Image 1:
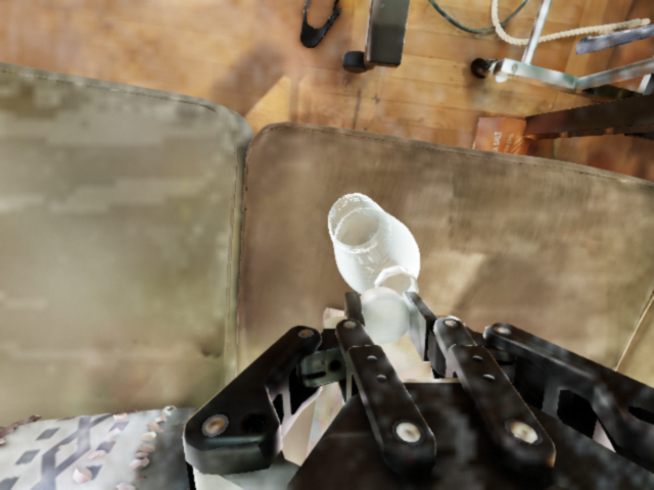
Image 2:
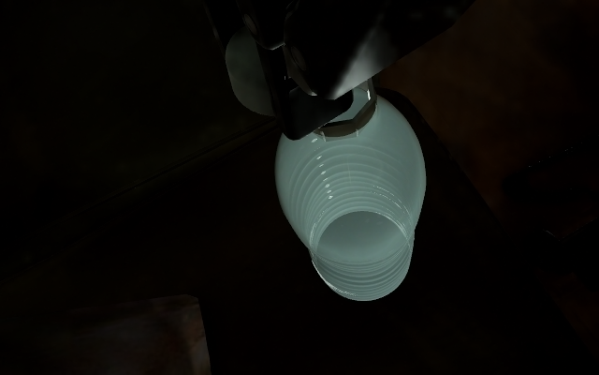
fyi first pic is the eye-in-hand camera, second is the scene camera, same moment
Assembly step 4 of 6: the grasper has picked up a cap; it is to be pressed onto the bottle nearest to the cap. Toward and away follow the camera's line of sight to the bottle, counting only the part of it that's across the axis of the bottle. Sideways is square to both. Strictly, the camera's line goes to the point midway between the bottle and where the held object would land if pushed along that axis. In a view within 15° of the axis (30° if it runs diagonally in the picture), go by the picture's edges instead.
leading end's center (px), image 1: (379, 311)
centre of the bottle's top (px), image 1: (398, 290)
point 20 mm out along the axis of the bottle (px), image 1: (409, 307)
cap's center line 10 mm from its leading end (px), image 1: (383, 318)
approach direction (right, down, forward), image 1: [-0.04, -0.30, 0.95]
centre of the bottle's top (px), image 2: (334, 92)
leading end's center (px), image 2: (281, 78)
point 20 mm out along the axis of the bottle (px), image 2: (326, 46)
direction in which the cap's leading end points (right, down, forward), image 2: [0.06, 0.51, 0.86]
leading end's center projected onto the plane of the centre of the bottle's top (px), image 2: (284, 88)
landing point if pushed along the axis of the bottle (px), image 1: (377, 307)

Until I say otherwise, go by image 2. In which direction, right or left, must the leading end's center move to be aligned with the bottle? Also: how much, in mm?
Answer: 14.2 mm right

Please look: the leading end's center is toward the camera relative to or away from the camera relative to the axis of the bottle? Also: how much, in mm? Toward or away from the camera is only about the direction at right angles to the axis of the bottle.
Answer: 6.5 mm away

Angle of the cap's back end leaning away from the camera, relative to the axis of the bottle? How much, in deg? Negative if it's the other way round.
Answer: 5

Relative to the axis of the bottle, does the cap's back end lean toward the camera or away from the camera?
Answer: away

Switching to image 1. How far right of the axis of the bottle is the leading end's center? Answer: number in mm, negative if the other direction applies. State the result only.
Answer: -15.0
